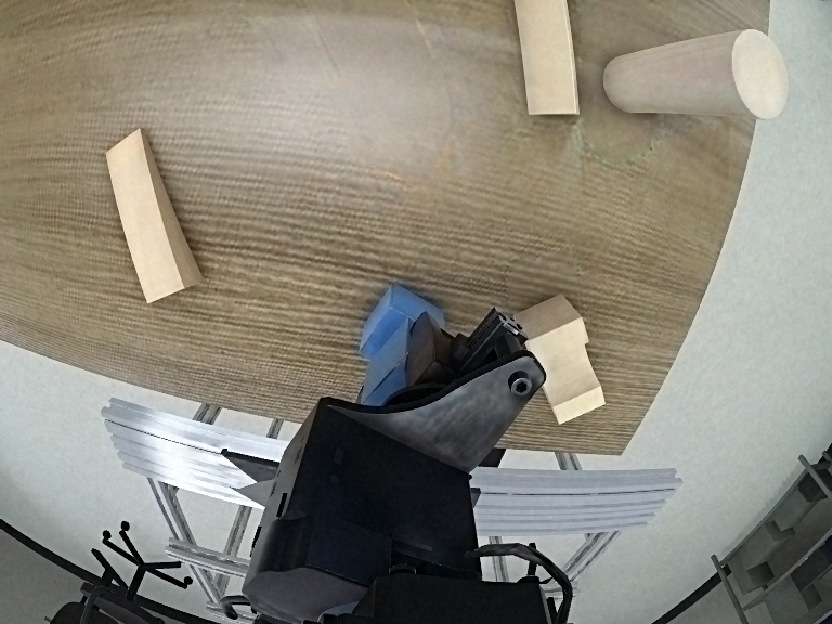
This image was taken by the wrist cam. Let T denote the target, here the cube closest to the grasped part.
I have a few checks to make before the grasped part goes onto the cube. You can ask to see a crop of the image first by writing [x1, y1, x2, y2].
[320, 250, 520, 450]
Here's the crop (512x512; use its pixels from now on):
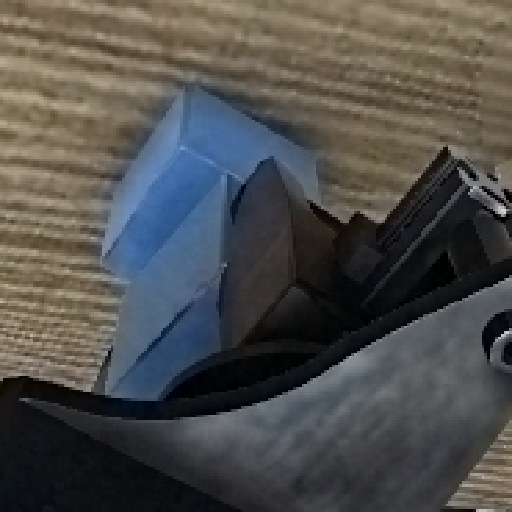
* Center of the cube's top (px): [210, 246]
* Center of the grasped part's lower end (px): [240, 280]
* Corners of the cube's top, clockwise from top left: [179, 141], [327, 225], [238, 340], [96, 266]

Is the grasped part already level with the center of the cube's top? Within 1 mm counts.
No
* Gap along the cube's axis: 10.7 mm
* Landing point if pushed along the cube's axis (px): [239, 248]

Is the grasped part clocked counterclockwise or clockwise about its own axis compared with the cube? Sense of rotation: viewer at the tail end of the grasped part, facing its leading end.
Clockwise

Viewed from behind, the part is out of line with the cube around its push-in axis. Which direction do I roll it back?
Counterclockwise

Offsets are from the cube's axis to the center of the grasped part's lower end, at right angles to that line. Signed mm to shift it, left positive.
5.3 mm

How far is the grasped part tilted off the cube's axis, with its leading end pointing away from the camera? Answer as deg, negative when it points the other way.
+1
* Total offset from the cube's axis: 5.3 mm
